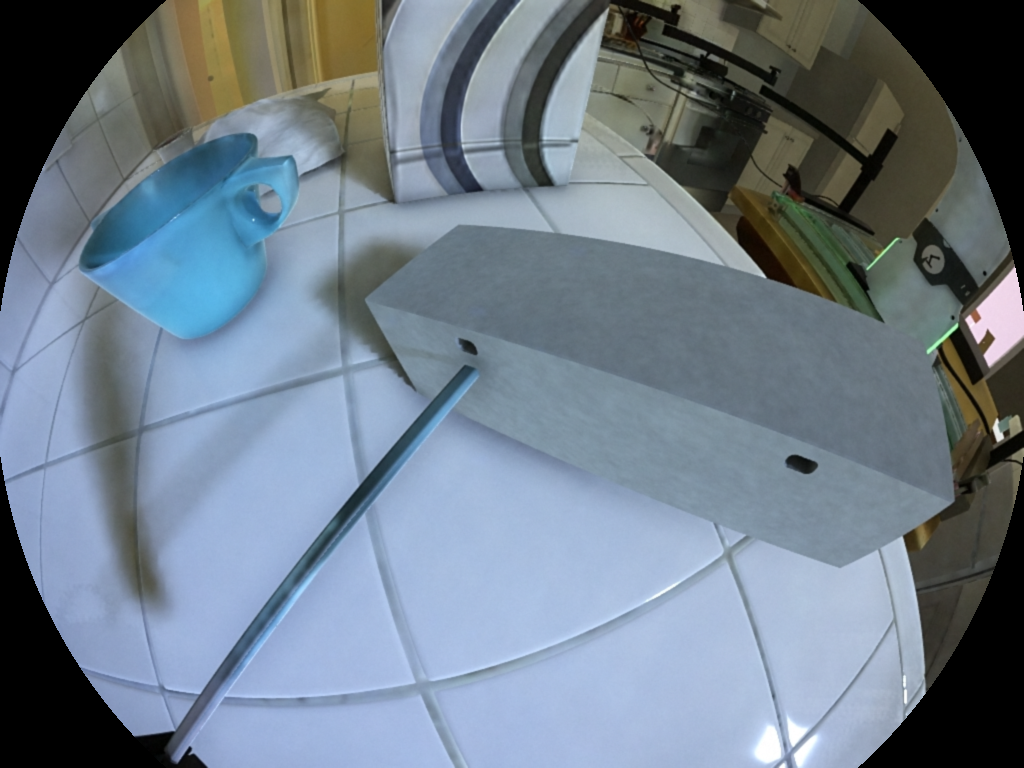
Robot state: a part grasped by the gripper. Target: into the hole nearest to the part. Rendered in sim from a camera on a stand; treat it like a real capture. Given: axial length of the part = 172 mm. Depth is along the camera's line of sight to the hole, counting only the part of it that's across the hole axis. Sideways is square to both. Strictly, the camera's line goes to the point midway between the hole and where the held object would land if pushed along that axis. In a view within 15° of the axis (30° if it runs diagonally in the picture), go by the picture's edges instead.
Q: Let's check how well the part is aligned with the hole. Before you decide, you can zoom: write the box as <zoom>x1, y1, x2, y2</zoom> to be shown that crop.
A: <zoom>350, 300, 530, 480</zoom>
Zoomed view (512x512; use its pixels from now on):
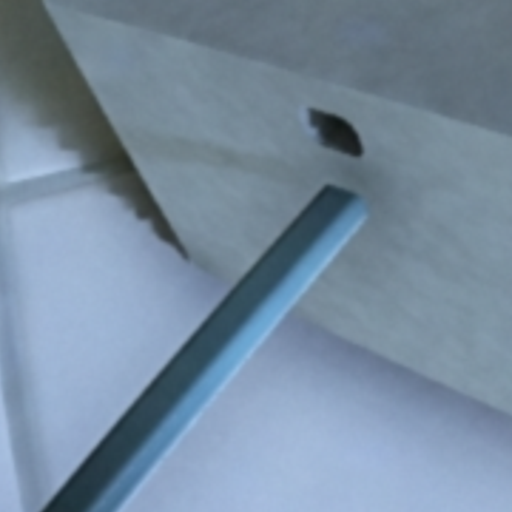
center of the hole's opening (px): [330, 131]
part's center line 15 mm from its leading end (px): [230, 334]
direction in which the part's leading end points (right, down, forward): [0.53, -0.68, 0.51]
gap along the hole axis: 2.0 mm
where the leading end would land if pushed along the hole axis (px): [360, 183]
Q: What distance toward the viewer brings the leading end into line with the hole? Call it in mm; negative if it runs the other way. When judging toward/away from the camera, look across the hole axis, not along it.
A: 3.4
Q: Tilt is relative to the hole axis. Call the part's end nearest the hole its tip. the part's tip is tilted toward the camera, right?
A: no
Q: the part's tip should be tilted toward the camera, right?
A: yes
